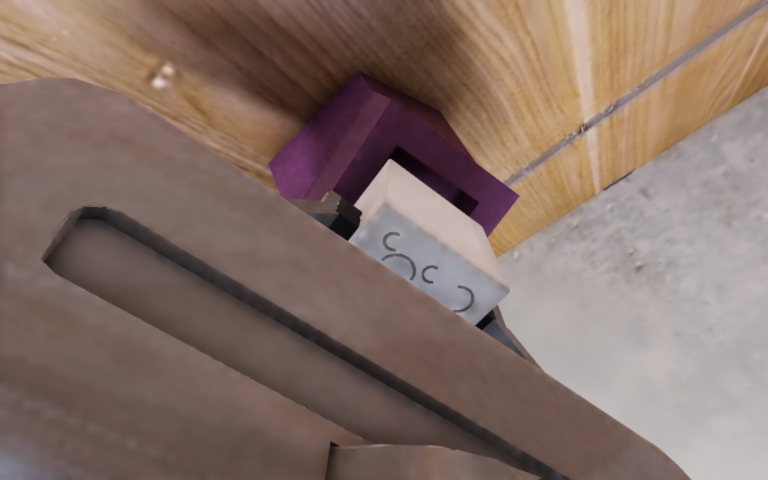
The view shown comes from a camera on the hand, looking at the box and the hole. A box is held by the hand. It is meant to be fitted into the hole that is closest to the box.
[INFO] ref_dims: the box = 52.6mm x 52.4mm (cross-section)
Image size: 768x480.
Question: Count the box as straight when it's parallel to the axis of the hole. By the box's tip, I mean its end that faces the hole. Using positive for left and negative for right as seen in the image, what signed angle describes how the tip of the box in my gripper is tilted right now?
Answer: -17°
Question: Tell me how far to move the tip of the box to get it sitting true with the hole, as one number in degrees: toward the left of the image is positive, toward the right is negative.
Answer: 17°
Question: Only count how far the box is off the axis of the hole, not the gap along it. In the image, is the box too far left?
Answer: Yes
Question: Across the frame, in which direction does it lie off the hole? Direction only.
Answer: left
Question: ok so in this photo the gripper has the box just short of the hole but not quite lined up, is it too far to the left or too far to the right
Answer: too far to the left
